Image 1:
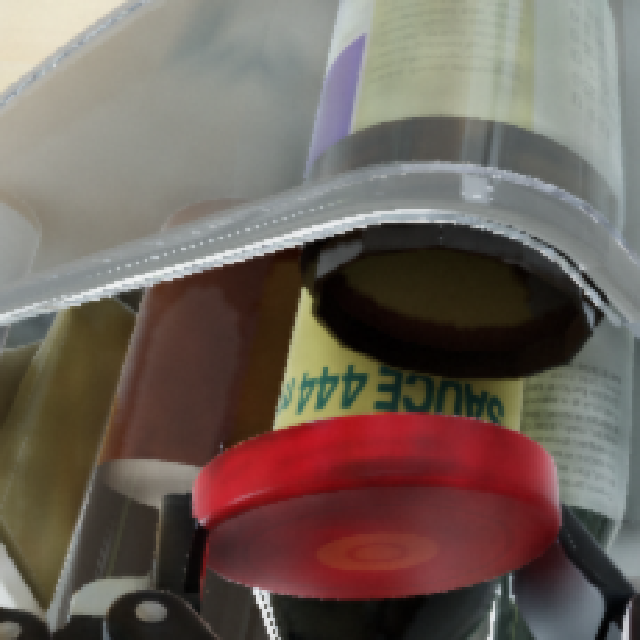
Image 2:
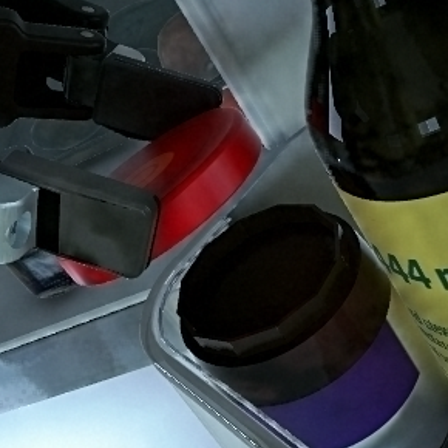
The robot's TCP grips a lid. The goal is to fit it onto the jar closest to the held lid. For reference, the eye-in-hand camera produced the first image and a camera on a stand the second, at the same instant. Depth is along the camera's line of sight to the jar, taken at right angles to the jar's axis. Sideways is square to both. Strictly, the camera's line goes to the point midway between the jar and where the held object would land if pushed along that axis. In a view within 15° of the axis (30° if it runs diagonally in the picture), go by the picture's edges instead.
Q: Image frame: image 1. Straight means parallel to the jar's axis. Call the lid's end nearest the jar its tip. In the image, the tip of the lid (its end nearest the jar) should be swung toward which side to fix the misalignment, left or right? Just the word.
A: right

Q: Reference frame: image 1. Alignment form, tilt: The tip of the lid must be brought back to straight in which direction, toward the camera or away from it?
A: The tip must be brought back 6.4° toward the camera.

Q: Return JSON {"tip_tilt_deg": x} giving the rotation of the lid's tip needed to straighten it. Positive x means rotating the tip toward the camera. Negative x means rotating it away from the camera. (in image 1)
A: {"tip_tilt_deg": 6.4}

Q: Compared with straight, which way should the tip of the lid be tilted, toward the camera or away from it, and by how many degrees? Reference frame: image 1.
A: Toward the camera, 6.4°

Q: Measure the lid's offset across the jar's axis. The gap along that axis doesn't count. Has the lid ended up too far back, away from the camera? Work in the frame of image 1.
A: No

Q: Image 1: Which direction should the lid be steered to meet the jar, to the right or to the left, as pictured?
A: It should be steered to the right.

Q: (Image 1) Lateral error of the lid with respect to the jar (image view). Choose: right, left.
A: Left

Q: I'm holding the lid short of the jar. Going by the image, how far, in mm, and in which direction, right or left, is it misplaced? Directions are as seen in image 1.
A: 9.5 mm, left
